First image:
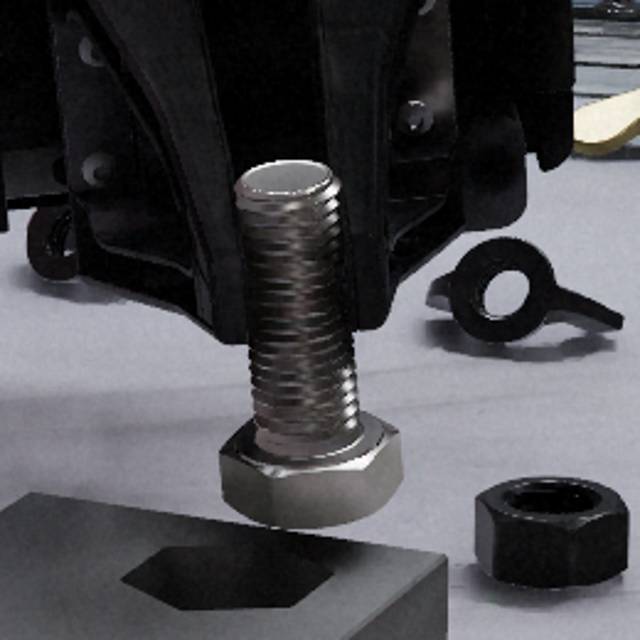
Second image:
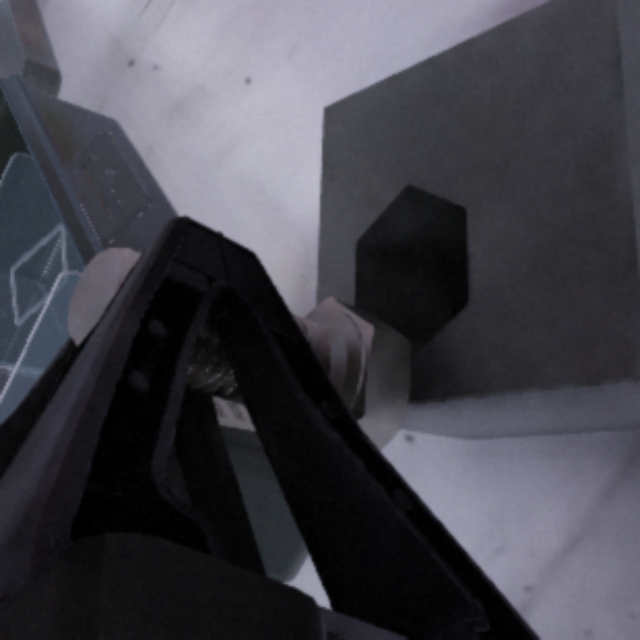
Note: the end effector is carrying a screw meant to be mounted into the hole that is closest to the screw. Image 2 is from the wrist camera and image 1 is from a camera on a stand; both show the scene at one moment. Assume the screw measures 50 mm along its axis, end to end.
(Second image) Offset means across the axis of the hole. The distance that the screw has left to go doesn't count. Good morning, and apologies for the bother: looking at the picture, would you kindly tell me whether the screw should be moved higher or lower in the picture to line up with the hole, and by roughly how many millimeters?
Higher, by 21.1 mm
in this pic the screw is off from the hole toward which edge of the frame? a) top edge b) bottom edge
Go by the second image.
b
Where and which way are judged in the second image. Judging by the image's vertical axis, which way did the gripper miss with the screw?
Down
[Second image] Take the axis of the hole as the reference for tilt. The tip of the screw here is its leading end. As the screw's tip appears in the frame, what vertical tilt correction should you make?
Tip tilted up
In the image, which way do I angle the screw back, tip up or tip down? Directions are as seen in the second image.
Tip up
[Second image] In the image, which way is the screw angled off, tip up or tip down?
Tip down
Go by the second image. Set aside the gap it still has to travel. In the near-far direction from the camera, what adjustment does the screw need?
Move it farther from the camera.
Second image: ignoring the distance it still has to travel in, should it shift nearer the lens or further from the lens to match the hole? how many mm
further from the lens, 1.3 mm
